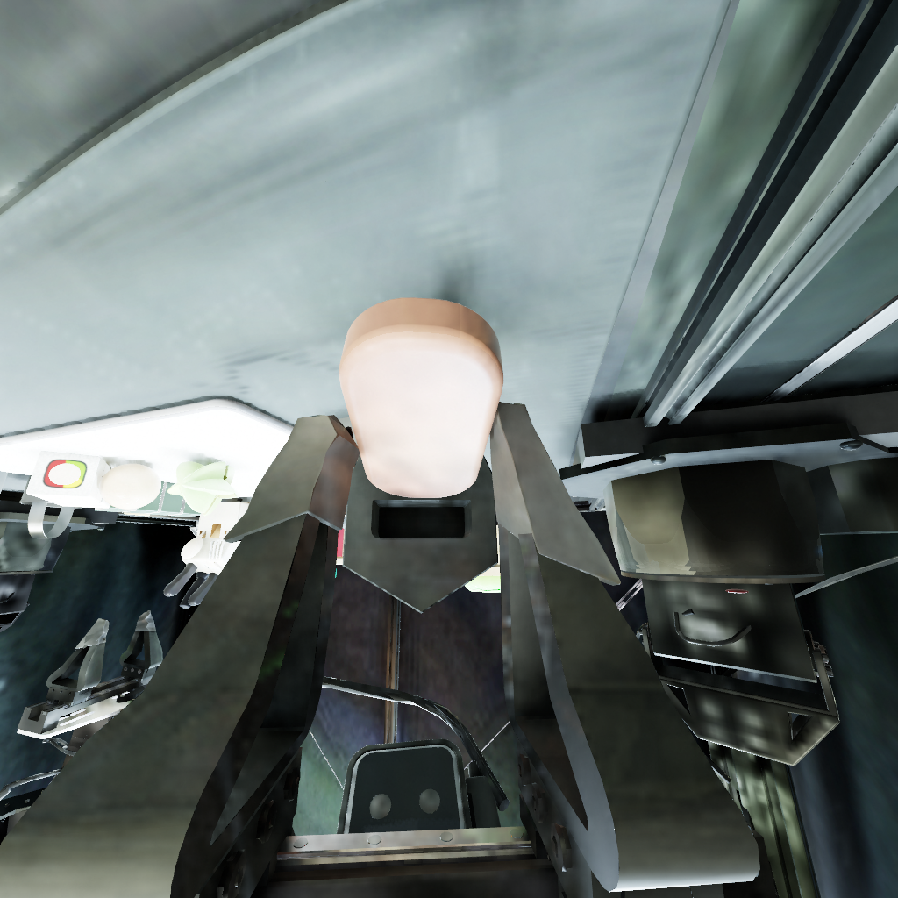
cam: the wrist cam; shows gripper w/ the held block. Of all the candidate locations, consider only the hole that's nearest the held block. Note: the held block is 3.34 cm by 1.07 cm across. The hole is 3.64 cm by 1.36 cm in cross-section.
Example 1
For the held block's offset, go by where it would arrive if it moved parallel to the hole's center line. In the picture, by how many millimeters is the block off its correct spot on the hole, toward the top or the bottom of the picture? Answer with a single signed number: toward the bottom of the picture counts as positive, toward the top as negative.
-9.9 mm

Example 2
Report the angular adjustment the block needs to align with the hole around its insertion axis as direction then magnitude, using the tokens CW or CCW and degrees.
CCW 2

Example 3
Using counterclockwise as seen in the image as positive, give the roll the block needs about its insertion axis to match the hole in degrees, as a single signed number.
2

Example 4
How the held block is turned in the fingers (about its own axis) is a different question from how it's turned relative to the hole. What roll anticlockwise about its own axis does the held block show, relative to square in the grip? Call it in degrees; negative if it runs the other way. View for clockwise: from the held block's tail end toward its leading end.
-1

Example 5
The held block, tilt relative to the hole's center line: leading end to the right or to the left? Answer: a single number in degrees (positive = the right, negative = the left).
0

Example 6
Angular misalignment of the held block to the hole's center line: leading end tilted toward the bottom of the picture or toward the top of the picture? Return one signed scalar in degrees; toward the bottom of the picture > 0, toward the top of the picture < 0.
+16

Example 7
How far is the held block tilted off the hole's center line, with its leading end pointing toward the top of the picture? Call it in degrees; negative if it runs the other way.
-16

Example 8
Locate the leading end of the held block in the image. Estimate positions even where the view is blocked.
(422, 485)

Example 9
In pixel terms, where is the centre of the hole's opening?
(422, 518)

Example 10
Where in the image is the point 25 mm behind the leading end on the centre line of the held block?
(422, 445)

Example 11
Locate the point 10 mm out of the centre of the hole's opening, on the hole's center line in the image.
(422, 515)

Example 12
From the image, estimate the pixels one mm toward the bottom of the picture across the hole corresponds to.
2.8

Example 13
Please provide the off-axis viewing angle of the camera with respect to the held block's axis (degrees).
26

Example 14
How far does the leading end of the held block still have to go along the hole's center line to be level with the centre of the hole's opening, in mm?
Unclear when looking along the axis: roughly 9 to 23 mm. A side view would help.

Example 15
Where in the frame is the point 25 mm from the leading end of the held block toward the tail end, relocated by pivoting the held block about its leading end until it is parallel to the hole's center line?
(422, 468)

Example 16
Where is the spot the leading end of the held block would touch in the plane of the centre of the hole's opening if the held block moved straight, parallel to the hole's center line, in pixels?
(422, 491)
